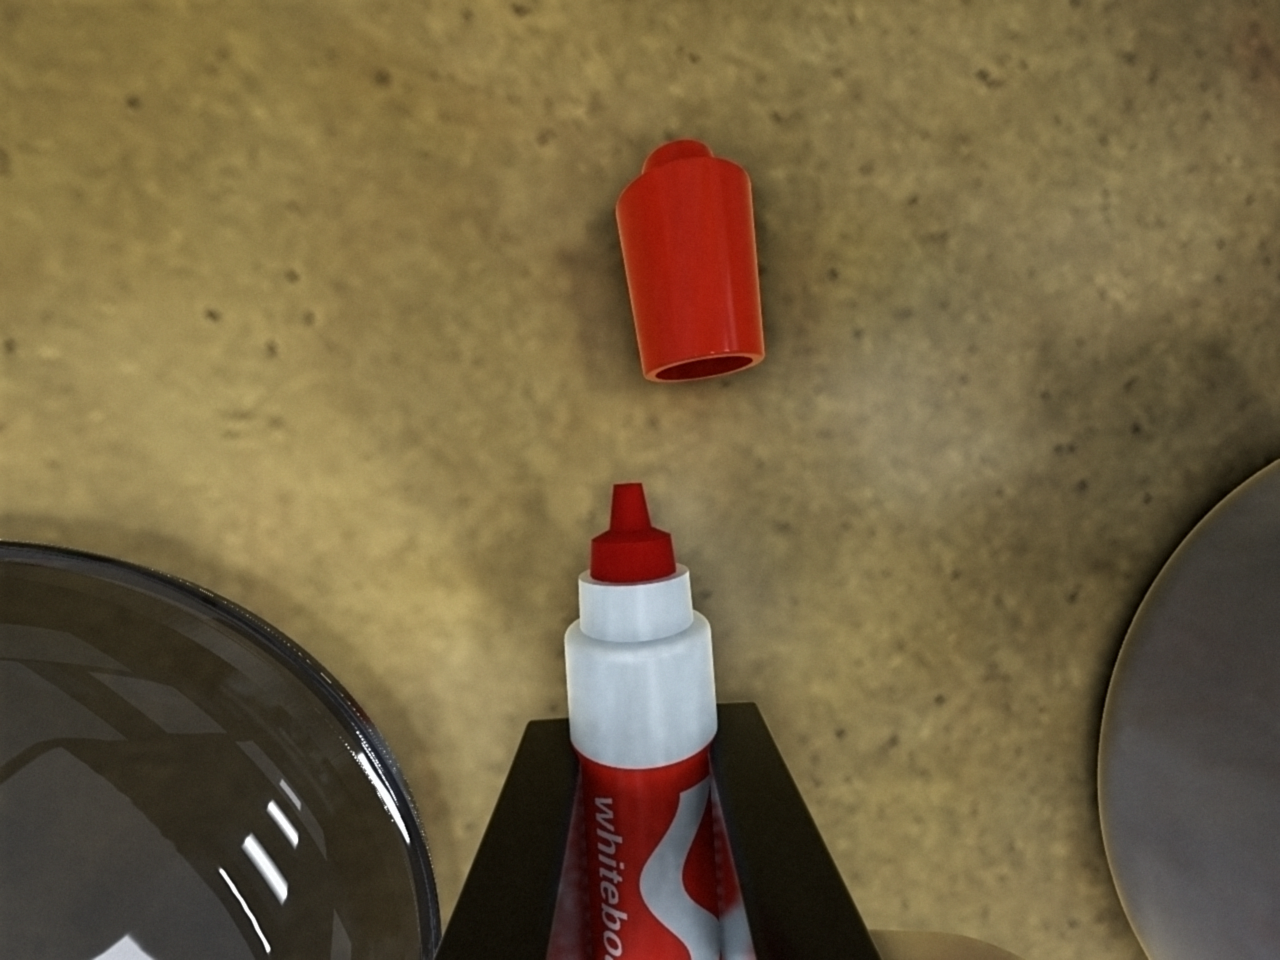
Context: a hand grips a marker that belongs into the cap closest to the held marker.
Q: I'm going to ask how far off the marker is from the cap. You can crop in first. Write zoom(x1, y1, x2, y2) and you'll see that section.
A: zoom(200, 250, 770, 820)
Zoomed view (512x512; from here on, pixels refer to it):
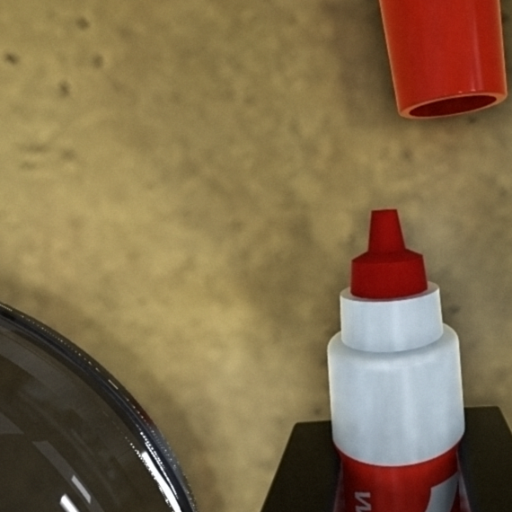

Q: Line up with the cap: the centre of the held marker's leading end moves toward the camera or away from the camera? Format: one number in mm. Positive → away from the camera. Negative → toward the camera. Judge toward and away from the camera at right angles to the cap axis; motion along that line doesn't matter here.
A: 12.7

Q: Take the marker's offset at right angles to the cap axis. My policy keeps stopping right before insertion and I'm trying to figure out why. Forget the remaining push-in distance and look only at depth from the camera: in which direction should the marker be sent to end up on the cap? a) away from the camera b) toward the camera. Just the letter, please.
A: a

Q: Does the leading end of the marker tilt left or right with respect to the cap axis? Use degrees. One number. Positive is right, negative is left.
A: 4

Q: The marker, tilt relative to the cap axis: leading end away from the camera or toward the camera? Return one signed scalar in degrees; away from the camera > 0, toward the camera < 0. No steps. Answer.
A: 1

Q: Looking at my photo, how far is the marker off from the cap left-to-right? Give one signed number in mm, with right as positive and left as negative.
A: -11.1 mm

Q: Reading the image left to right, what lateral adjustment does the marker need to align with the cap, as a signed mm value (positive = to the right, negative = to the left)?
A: +11.1 mm
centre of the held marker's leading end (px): [384, 209]
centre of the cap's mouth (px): [452, 106]
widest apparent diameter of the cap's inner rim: 89 px
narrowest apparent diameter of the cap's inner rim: 16 px
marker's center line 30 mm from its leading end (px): [400, 446]
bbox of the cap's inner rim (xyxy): [408, 95, 496, 116]
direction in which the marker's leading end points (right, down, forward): [-0.07, -1.00, -0.02]
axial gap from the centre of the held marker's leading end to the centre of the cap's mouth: 13.7 mm
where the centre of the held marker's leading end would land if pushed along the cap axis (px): [369, 100]
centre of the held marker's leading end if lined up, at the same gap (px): [463, 195]
